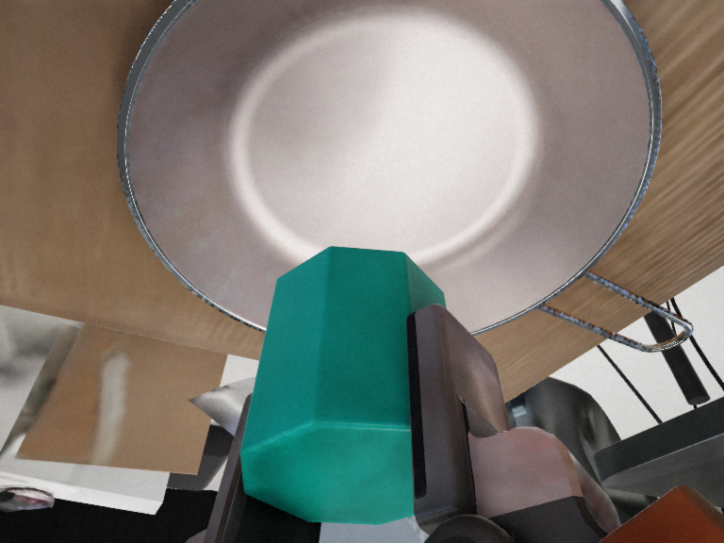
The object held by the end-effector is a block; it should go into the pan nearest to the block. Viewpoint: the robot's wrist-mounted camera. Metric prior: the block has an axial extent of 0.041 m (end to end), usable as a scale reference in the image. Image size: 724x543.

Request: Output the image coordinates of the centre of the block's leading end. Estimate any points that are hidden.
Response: (357,308)

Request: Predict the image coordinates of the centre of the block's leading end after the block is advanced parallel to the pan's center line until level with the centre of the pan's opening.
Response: (355,224)

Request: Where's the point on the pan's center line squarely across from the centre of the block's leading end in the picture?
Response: (394,301)

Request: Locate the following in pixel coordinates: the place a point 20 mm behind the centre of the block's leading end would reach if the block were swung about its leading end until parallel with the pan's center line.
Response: (360,386)

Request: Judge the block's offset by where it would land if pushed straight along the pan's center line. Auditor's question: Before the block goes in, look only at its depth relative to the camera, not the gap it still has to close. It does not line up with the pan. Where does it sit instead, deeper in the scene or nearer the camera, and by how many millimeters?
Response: Deeper in the scene, 2 mm

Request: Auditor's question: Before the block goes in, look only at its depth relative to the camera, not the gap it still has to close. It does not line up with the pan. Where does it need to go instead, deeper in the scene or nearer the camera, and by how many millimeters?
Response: Nearer the camera, 2 mm

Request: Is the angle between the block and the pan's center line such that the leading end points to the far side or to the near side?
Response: far side

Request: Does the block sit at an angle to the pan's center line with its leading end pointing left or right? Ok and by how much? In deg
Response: 2° right

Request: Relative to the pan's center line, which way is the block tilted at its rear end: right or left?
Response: left
